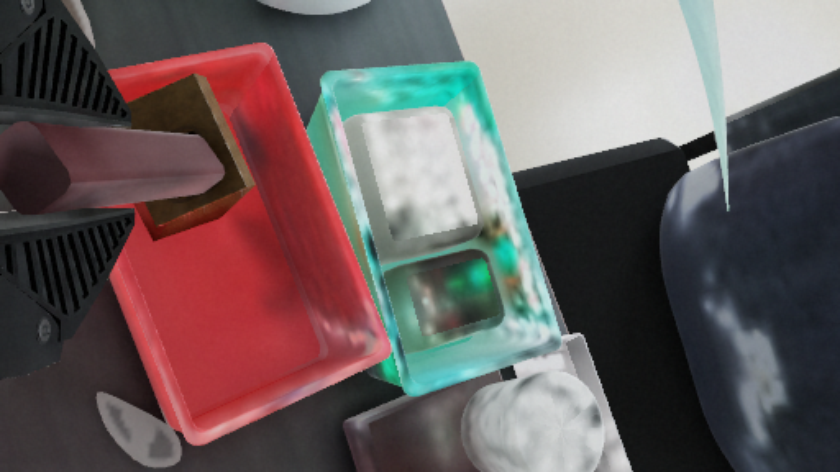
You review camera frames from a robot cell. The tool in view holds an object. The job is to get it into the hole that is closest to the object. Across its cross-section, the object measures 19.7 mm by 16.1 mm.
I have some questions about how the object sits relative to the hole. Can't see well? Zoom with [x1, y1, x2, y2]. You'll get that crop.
[90, 30, 290, 230]
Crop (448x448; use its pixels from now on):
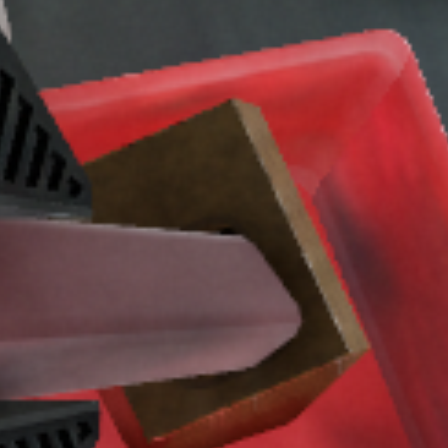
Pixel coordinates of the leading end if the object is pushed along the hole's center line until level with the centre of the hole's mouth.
(242, 303)
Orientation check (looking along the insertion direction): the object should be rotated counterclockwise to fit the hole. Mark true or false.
False
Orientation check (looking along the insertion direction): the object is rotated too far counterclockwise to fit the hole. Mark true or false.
True
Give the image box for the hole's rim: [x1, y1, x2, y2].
[134, 225, 281, 379]
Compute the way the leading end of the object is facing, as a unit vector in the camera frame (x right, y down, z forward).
[0.07, -0.10, 0.99]
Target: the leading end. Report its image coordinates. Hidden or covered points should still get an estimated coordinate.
(238, 303)
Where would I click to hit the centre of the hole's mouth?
(208, 302)
